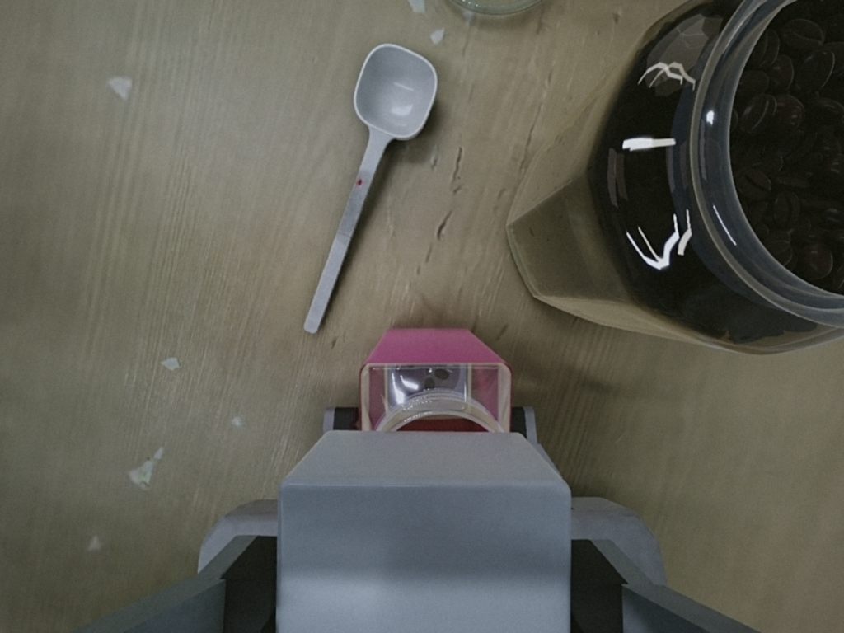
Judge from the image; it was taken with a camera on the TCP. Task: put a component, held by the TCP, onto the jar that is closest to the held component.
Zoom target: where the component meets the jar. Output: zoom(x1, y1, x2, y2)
zoom(230, 283, 580, 633)
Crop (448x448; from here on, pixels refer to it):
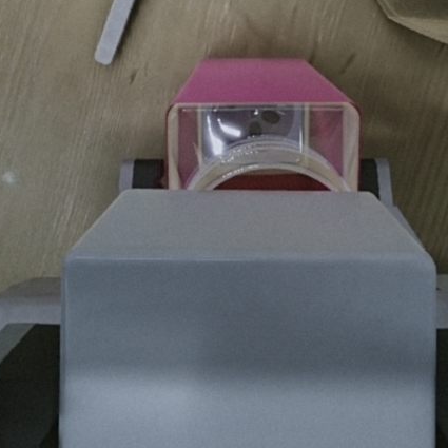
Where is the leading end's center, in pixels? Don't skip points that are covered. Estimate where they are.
(246, 319)
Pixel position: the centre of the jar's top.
(270, 258)
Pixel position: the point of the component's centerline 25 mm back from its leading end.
(246, 419)
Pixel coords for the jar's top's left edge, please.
(171, 265)
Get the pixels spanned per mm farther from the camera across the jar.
4.3
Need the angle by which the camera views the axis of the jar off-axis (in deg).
32°
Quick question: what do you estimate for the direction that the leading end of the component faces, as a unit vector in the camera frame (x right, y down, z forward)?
[0.00, 0.01, 1.00]
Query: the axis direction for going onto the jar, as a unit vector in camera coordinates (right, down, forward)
[-0.01, -0.09, 1.00]
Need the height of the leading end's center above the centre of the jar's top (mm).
3 mm
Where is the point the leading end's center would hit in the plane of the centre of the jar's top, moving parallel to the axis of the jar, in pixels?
(246, 308)
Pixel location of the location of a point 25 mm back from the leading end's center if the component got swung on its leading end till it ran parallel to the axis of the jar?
(249, 435)
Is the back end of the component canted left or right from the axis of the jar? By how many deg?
Left, 1°
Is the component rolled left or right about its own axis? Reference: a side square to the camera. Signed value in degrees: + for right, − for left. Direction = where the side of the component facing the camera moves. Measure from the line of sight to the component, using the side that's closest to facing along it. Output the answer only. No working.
1
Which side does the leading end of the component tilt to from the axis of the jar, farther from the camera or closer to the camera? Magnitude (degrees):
Farther, 6°
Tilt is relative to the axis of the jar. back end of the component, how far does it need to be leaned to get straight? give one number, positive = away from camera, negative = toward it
+6°
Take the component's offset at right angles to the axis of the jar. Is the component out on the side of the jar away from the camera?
Yes
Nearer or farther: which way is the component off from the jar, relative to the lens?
Farther
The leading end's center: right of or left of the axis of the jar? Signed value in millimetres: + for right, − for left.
-6
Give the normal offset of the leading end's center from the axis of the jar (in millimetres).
13 mm
